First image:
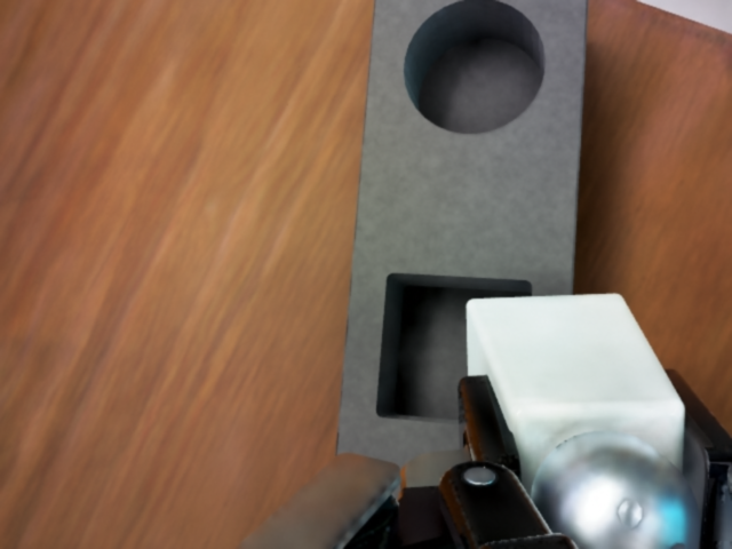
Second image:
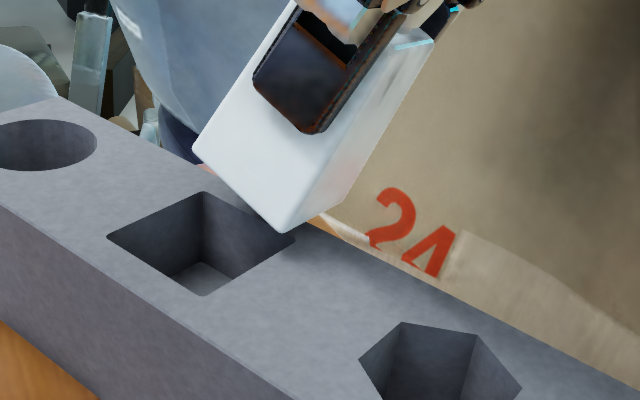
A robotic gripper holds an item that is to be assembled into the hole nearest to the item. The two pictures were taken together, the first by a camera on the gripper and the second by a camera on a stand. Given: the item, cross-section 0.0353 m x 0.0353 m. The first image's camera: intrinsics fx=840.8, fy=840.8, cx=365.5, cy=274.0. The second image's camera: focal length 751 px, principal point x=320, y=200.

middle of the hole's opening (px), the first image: x=453, y=349
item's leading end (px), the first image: x=543, y=367
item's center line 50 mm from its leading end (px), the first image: x=589, y=467
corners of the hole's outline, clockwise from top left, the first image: x=387, y=272, x=532, y=280, x=523, y=430, x=375, y=416
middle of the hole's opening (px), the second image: x=202, y=238
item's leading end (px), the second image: x=269, y=177
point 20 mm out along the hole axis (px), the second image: x=205, y=174
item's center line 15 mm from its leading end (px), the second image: x=294, y=137
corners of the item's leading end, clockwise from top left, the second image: x=187, y=149, x=260, y=127, x=343, y=202, x=280, y=237
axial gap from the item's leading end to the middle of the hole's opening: 12.0 mm
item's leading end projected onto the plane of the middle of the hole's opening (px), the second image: x=266, y=213
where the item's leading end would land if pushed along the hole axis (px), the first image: x=543, y=369
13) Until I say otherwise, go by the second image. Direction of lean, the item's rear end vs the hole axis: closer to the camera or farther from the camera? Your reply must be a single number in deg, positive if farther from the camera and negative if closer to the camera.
-6
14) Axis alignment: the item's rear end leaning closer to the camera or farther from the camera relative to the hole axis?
closer
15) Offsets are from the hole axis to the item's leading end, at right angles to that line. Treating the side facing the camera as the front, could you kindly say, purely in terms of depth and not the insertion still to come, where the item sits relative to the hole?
Behind it
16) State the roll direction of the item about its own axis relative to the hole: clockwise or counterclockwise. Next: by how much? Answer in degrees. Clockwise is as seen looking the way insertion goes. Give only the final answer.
counterclockwise, 5°
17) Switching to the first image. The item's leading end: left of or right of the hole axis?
right
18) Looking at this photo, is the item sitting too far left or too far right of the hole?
It's sitting too far right.
